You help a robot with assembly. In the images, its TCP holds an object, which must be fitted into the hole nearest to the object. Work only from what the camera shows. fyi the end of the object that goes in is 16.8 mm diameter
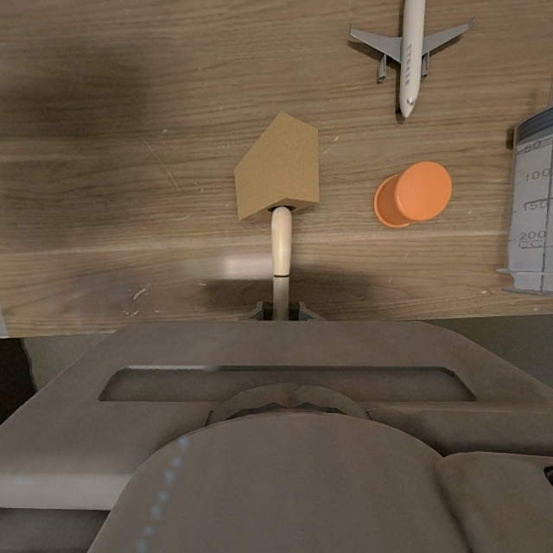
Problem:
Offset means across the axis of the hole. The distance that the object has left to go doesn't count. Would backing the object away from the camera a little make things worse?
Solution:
No

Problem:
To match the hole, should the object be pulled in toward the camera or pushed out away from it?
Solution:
Pushed out

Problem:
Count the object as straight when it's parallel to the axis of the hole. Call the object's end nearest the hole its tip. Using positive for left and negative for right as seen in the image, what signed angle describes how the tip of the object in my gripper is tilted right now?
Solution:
-4°
